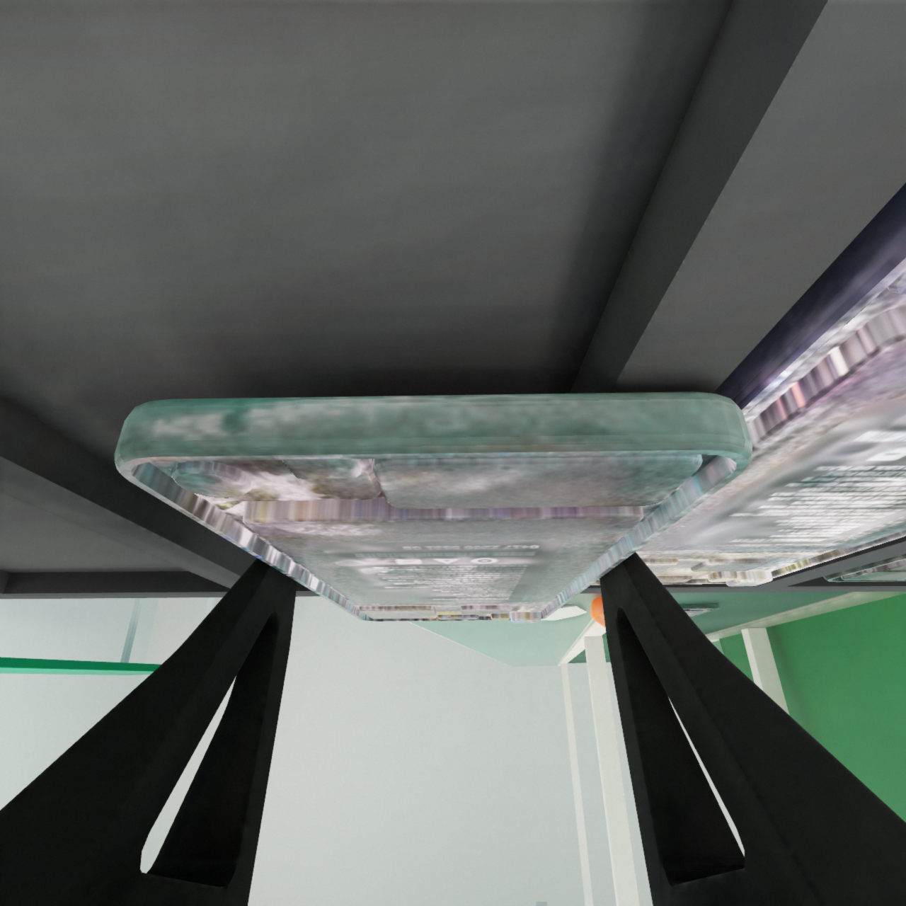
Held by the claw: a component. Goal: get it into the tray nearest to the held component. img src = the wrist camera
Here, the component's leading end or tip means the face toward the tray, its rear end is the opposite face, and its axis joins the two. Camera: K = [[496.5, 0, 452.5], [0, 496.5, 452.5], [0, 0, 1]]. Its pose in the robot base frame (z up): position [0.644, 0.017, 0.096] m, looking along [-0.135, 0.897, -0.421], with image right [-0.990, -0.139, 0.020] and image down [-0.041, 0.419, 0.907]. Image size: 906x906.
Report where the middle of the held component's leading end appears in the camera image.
(448, 557)
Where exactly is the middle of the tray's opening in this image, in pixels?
(336, 515)
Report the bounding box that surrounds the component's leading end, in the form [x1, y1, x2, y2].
[98, 385, 767, 603]
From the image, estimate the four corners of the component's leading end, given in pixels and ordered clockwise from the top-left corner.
(98, 395), (767, 385), (543, 601), (363, 603)
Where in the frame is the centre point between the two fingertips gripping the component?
(447, 552)
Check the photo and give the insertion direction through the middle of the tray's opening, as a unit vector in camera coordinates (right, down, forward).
[-0.02, -0.91, 0.42]
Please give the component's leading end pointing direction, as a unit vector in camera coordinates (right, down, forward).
[-0.01, -0.91, 0.42]
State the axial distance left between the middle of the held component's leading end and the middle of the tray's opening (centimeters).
0.2
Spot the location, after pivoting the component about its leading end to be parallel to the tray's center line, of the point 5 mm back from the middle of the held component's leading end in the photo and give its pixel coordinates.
(448, 576)
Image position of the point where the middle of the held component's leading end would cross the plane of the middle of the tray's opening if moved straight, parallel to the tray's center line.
(448, 549)
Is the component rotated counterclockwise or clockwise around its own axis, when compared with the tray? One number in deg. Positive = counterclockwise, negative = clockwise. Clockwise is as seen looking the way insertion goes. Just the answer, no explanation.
1
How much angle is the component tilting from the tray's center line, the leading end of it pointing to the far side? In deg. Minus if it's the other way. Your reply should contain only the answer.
0
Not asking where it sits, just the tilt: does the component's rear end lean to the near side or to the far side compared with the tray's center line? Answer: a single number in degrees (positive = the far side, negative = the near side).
0
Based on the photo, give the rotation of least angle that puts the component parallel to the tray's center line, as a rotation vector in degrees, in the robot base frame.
[0, -1, 0]
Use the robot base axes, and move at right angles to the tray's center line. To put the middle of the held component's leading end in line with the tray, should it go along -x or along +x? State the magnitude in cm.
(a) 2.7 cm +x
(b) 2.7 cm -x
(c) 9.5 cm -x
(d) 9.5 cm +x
a
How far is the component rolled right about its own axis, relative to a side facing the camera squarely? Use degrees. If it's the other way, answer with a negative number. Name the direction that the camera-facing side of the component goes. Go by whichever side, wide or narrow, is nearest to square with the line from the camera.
-1
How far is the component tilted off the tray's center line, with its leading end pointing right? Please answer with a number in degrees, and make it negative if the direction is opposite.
1
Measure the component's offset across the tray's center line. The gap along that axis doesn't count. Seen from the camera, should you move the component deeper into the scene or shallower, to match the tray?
Shallower
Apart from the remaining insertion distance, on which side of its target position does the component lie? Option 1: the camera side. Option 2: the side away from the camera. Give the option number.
2
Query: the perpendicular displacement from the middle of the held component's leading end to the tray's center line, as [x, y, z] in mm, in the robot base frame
[27.1, -27.4, 0.0]
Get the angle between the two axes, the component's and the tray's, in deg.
1
